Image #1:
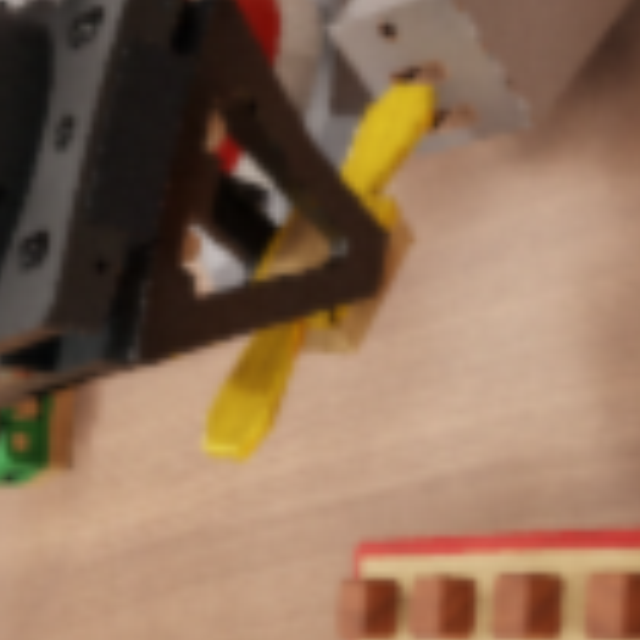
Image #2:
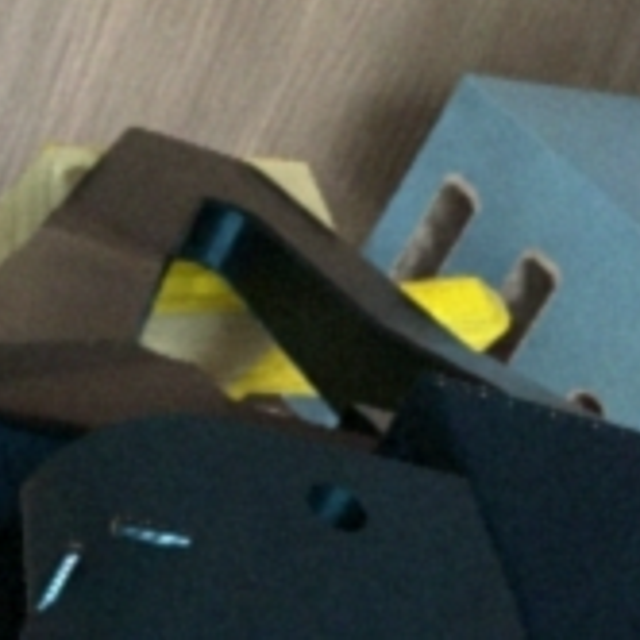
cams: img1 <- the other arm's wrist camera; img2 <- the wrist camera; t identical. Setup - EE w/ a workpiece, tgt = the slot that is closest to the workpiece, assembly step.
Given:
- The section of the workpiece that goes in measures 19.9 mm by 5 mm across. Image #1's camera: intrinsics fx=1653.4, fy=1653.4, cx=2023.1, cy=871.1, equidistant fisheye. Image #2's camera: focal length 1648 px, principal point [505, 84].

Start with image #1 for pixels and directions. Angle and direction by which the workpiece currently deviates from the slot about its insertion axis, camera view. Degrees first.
18.8° clockwise

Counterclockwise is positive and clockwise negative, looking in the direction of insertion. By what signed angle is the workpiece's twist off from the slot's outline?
-18.8°

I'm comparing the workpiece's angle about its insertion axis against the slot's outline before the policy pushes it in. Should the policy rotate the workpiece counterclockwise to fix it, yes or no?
Yes.

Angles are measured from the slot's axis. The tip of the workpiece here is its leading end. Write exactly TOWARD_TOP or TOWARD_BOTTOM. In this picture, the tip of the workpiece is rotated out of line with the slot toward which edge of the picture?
TOWARD_TOP

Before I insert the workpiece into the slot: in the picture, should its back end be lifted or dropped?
Lifted

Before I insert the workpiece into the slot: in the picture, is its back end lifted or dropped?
Dropped

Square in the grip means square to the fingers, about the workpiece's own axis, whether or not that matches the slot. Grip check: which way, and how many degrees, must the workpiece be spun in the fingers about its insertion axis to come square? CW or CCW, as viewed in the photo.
CCW 18.2°

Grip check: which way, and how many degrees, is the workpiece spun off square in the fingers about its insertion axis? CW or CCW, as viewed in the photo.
CW 18.2°

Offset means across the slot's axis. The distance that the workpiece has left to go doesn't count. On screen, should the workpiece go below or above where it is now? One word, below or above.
above

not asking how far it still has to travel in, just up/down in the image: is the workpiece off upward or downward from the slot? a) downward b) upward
a
